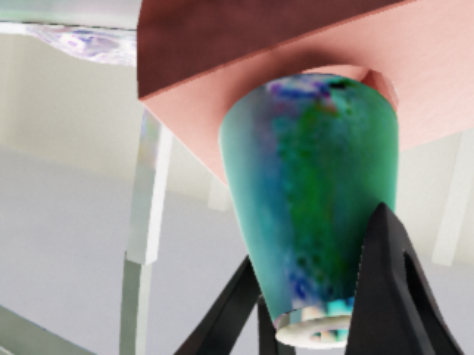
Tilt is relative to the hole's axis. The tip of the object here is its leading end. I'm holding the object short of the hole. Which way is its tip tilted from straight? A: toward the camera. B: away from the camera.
B

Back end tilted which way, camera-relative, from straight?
Toward the camera.

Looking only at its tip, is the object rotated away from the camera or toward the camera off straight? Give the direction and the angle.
Away from the camera, 9°

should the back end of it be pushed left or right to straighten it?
right

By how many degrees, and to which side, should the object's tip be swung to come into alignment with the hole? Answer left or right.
8 degrees, left

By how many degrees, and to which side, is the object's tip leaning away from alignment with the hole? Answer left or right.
8 degrees, right

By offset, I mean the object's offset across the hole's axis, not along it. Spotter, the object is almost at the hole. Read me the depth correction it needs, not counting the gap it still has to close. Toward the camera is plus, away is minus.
-9.2 mm

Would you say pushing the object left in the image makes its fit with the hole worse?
Yes
